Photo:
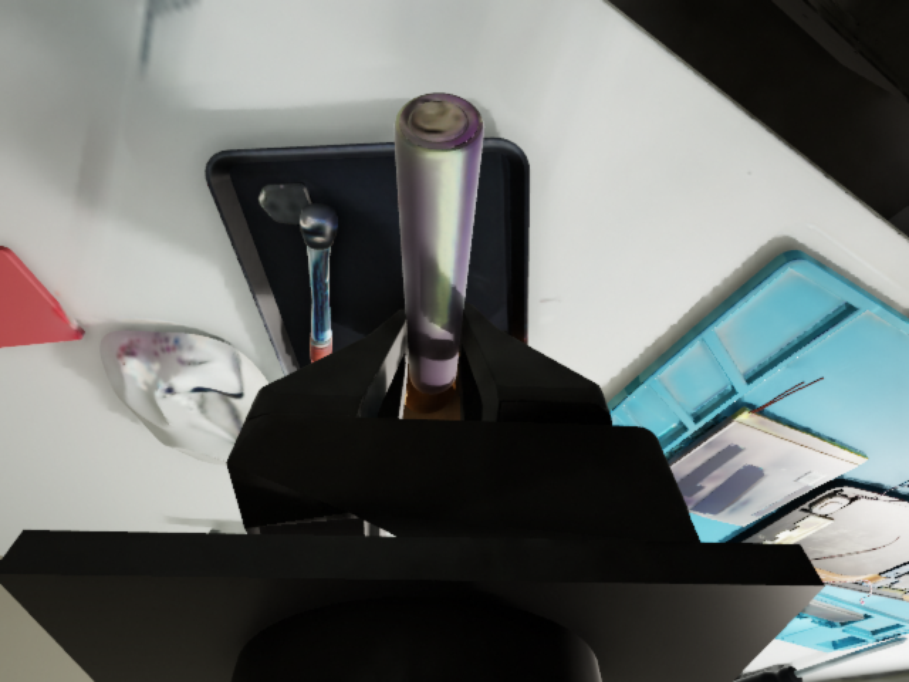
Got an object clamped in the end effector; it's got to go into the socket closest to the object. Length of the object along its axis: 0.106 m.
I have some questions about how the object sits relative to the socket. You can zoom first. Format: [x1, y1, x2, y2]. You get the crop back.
[330, 210, 570, 450]
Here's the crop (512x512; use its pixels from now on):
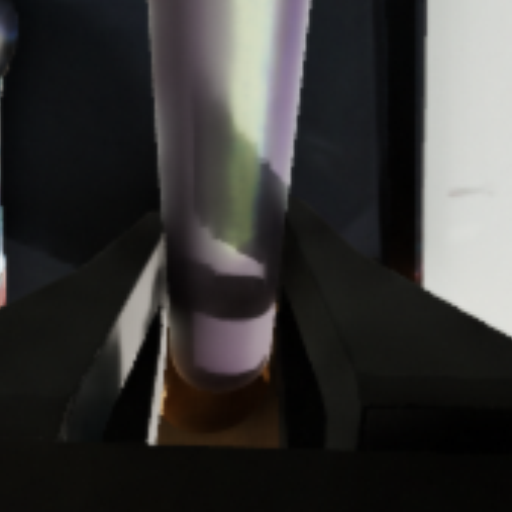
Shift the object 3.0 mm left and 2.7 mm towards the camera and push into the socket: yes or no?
No. Swing the object's rear end 6° left and 4° away from the camera, pivoting on its leading end. Then make that move, and guide it straight in.
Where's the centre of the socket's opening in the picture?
(208, 377)
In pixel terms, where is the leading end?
(218, 347)
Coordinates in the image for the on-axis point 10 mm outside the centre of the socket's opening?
(201, 349)
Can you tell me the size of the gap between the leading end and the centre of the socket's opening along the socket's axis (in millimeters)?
4.6 mm
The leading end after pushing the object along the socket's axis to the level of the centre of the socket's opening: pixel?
(221, 360)
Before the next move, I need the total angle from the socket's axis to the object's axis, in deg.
7°
